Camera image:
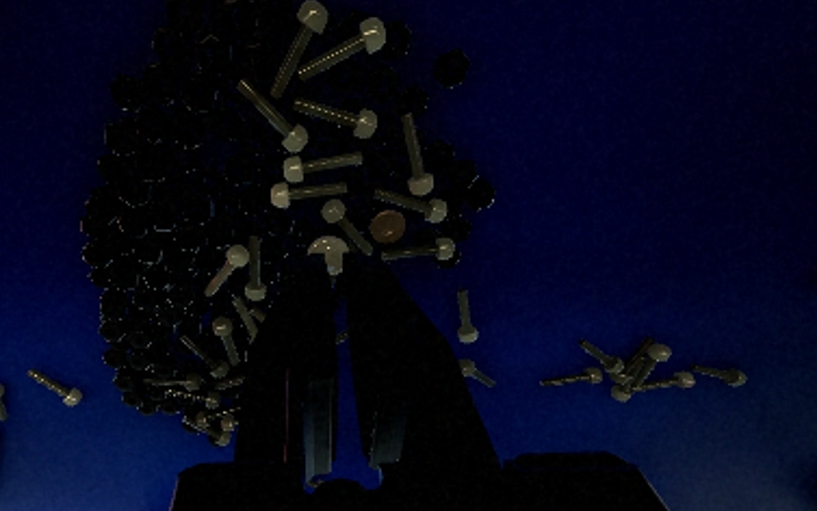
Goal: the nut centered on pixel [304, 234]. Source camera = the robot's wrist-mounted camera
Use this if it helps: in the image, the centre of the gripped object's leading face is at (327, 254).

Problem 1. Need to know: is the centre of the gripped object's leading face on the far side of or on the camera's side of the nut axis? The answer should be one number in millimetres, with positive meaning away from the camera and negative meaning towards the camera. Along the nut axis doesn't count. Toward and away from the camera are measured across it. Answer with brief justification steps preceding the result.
Leading end at (327, 254), nut at (304, 234)
Gap along the axis ≈ 7.8 mm
Pushed straight on, it lands at (325, 242)
Its miss has a component of 11.4 px away from the camera
Scale that way ≈ 3.16 px/mm
Offset = 11.4 / 3.16 = 3.6 mm
=> 3.6
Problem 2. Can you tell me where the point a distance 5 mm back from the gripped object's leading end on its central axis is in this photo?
(329, 263)
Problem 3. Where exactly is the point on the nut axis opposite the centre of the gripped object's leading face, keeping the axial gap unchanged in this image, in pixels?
(305, 245)
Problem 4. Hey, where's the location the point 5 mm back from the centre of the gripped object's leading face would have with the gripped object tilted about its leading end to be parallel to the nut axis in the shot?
(329, 263)
